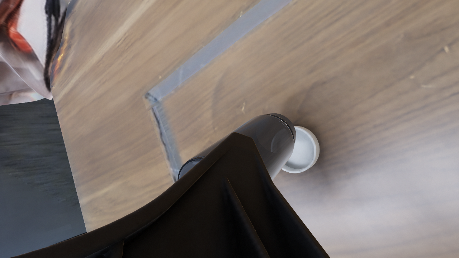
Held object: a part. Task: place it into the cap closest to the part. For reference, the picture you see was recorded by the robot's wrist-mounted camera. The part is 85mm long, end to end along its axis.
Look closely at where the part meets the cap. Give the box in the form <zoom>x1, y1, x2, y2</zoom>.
<zoom>170, 60, 320, 210</zoom>
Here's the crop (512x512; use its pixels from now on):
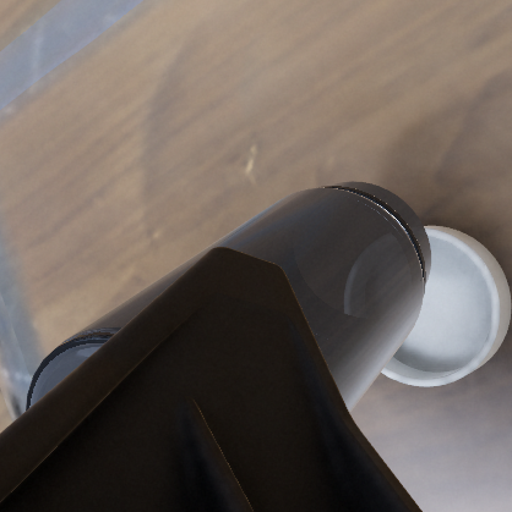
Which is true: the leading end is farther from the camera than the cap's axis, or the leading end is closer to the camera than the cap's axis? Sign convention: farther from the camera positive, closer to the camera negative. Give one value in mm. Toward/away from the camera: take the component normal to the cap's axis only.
3
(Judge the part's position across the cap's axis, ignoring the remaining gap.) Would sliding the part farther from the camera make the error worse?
Yes
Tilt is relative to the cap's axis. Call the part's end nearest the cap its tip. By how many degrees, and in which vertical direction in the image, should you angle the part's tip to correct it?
16° down
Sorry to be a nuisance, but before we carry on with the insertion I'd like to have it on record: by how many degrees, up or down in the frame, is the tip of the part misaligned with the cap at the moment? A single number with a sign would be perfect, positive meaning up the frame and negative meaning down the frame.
+16°
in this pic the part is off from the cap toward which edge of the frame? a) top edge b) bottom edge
a
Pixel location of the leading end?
(359, 251)
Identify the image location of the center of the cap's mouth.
(417, 307)
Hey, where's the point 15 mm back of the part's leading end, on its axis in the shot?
(332, 276)
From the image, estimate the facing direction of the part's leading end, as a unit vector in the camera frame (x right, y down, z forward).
[0.49, -0.31, 0.81]
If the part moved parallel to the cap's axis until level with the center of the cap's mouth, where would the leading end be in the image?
(389, 247)
